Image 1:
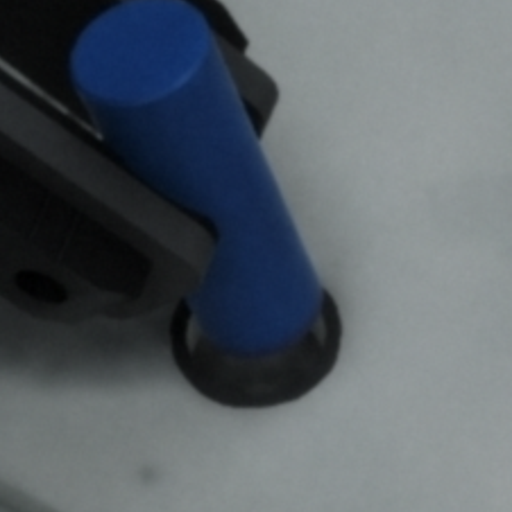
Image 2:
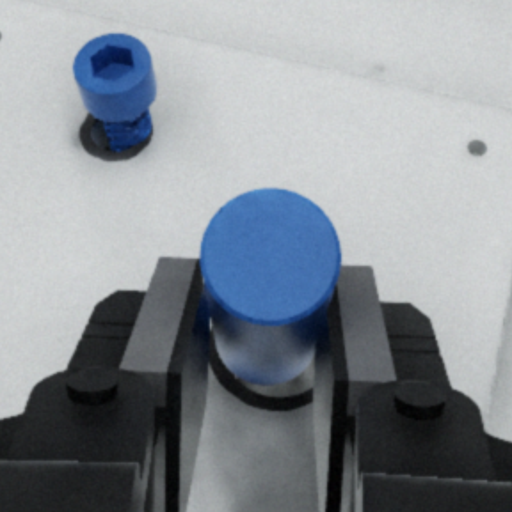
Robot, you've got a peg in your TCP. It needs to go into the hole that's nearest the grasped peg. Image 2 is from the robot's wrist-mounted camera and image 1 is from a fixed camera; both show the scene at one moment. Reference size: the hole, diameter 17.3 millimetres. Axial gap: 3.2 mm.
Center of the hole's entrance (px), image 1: [256, 333]
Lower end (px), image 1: [262, 308]
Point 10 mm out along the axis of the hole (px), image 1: [253, 291]
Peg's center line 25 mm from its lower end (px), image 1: [205, 186]
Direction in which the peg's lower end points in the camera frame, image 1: [0.26, 0.59, 0.76]
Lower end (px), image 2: [266, 333]
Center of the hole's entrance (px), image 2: [279, 344]
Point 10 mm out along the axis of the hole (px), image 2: [280, 316]
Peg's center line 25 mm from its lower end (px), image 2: [267, 300]
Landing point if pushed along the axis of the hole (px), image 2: [266, 342]
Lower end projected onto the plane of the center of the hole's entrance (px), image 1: [262, 321]

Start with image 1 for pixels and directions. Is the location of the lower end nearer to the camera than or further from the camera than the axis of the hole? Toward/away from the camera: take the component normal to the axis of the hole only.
Further

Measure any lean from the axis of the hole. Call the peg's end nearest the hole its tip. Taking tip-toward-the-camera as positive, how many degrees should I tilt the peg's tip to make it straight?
-5 degrees

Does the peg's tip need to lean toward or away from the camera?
It needs to lean away from the camera.
